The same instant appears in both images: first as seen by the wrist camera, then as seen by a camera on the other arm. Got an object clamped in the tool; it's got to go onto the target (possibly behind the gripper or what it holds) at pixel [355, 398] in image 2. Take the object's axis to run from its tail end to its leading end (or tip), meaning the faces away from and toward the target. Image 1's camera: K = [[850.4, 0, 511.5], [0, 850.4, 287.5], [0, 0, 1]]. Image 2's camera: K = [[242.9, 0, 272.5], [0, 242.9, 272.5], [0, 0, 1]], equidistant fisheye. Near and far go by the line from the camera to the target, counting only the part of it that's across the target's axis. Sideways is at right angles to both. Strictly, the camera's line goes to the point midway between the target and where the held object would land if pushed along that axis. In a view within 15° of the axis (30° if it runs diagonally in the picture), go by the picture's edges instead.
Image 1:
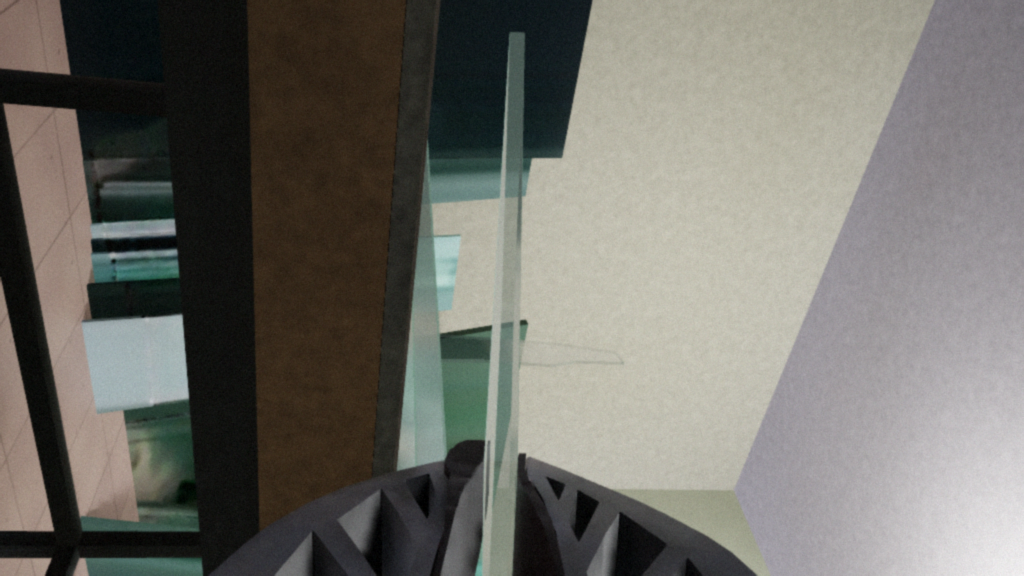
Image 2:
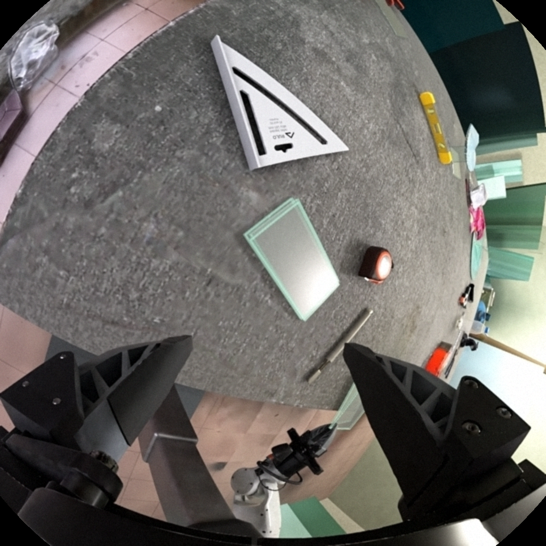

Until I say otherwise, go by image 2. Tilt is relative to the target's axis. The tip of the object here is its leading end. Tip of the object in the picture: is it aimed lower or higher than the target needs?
higher

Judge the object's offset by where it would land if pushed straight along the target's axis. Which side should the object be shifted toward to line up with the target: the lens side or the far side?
the far side

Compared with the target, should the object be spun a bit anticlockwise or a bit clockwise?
anticlockwise

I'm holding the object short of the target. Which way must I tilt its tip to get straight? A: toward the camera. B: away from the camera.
A

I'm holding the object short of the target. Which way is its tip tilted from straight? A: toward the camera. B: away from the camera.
B

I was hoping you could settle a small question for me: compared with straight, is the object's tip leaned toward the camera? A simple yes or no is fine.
No

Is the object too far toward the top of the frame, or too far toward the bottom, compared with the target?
Too far toward the bottom

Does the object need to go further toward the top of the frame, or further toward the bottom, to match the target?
Further toward the top

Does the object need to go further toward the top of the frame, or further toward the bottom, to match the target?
Further toward the top
